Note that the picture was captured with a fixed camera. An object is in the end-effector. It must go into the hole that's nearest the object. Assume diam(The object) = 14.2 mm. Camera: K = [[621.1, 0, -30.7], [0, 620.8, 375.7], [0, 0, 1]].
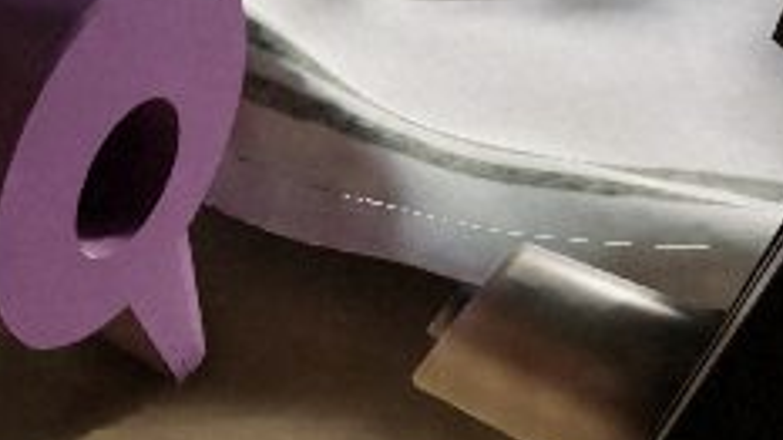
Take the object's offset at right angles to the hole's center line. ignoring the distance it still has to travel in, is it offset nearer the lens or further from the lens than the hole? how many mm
nearer the lens, 1.6 mm
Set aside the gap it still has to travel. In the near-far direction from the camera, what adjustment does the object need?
Move it farther from the camera.
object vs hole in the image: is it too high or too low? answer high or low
high
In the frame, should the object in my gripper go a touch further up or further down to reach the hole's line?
down
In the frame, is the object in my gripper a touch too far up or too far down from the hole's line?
up
